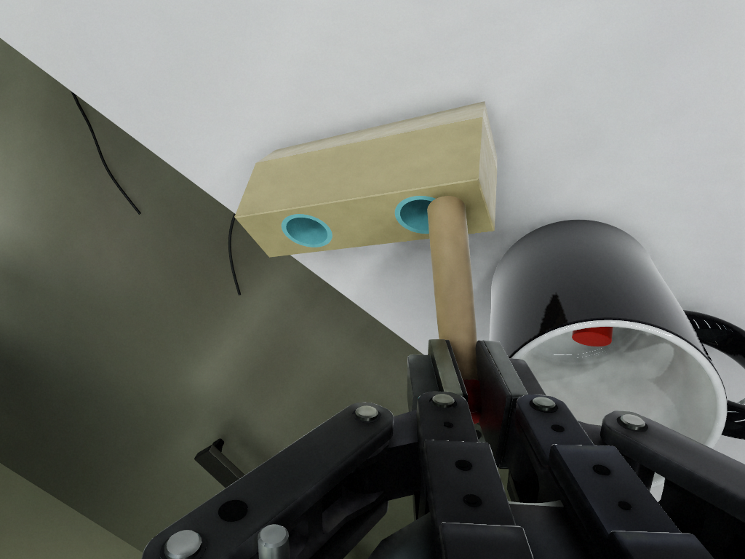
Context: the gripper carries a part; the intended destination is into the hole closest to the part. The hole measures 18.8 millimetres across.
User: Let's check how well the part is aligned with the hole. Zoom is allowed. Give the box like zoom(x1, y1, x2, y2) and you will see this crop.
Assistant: zoom(370, 120, 570, 320)
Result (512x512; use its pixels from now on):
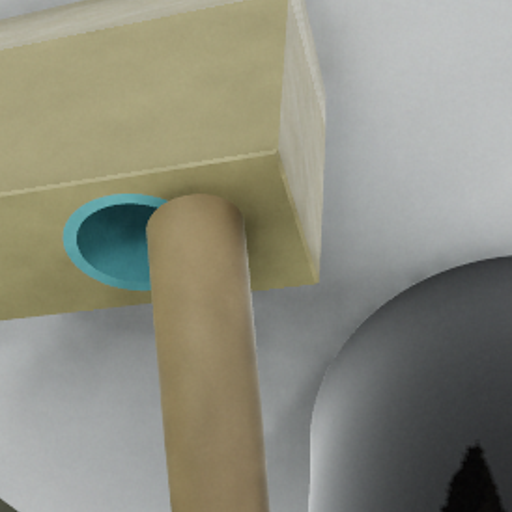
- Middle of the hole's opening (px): (135, 244)
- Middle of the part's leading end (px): (195, 227)
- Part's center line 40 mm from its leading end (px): (214, 448)
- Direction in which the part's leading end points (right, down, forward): [0.01, -0.82, 0.57]
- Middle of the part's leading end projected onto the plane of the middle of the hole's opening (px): (196, 218)
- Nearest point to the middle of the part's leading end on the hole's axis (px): (134, 253)
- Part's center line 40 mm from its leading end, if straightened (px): (170, 448)

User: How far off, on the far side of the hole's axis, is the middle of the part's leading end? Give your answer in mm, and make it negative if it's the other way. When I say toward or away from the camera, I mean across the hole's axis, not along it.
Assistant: -7.5

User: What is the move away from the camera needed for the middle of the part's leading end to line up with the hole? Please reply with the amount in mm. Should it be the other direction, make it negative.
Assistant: 7.5

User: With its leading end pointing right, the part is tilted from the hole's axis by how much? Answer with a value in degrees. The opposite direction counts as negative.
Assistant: -8

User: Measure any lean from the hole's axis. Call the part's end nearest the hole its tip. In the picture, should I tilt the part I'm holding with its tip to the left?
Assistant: No

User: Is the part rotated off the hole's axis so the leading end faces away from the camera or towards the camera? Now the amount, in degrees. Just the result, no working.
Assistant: Away, 1°
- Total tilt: 8°
